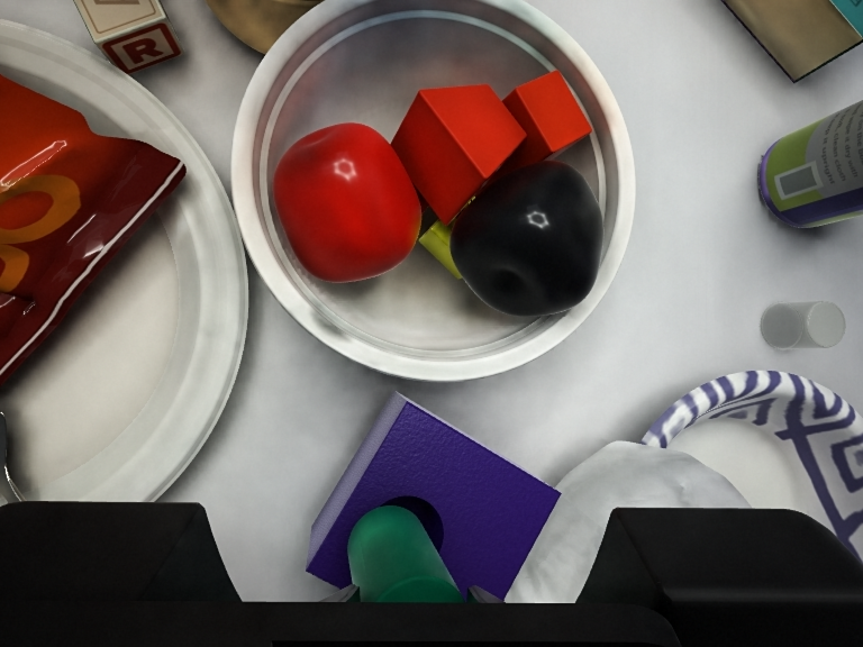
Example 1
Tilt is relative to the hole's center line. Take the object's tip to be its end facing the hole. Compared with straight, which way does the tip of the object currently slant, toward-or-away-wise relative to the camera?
Toward the camera

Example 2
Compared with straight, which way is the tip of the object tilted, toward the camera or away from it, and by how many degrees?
Toward the camera, 2.2°

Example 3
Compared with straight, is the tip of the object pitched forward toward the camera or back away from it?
The tip is pitched forward toward the camera.

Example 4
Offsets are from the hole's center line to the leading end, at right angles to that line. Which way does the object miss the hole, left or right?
left

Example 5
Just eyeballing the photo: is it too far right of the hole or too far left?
It's too far left.

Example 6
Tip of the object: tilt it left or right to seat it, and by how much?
Right by 2.1°
